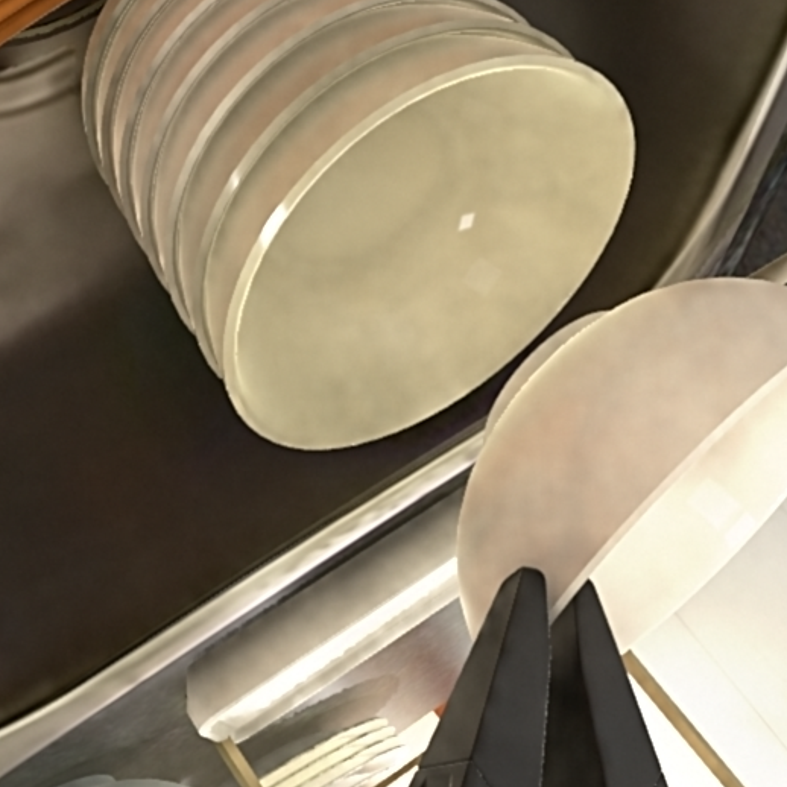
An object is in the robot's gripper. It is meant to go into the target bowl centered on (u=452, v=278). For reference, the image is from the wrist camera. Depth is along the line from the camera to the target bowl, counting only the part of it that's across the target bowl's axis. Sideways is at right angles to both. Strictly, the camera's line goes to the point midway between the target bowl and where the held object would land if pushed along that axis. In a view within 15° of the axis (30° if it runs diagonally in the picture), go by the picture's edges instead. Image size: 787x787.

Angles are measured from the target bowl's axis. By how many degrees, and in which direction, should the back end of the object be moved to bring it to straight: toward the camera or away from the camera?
6°, away from the camera

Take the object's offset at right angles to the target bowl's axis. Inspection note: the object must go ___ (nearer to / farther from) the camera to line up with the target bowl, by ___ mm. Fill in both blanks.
Nearer to, 23.7 mm

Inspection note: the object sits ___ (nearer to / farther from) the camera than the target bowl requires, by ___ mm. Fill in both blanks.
Farther from, 23.7 mm

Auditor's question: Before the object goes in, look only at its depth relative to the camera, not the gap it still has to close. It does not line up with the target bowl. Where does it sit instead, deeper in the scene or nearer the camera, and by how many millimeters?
Deeper in the scene, 23.7 mm

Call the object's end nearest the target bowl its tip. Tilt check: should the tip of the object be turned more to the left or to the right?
right
